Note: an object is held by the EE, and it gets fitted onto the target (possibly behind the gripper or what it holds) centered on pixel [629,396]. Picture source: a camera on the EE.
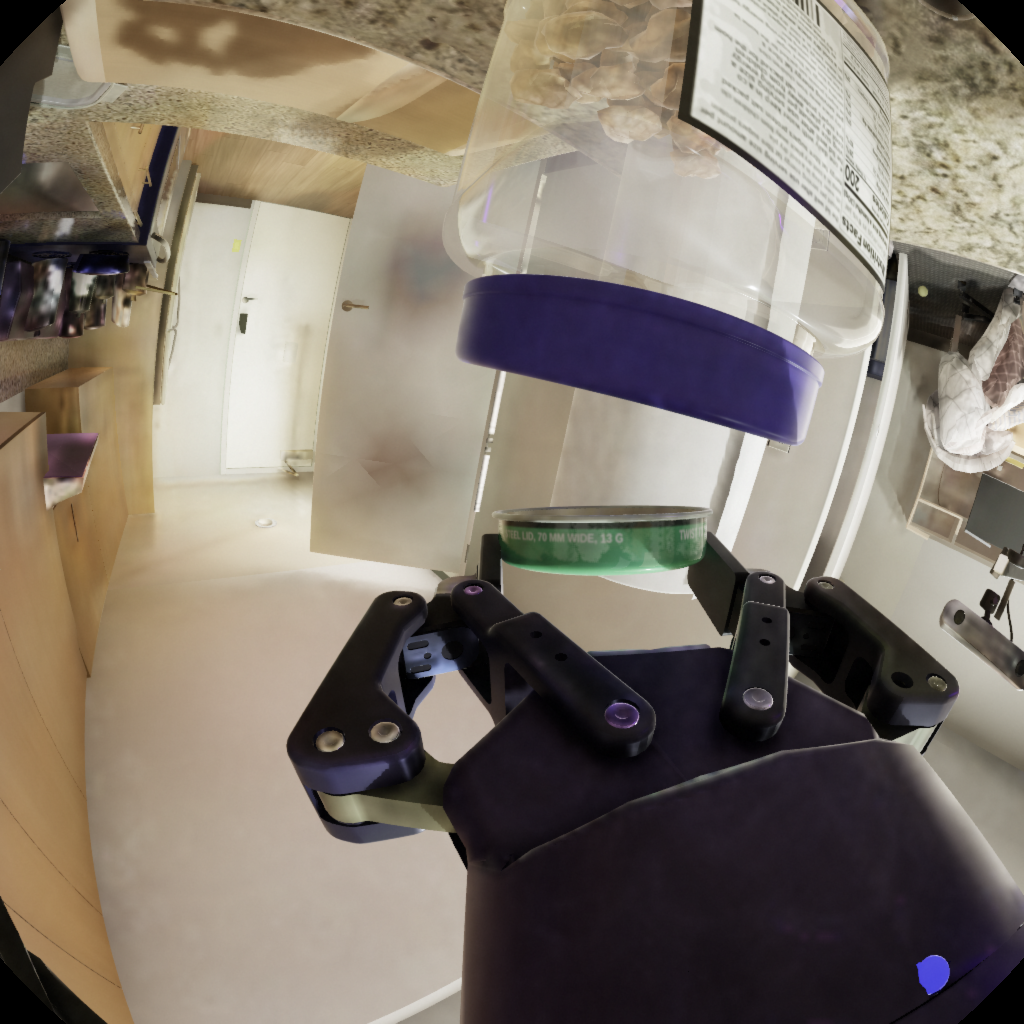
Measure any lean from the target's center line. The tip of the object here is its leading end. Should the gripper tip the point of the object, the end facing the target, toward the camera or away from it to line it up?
Toward the camera
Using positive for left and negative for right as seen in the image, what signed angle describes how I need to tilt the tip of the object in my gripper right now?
-16°
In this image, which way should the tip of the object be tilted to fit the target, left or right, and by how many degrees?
Right, 16 degrees
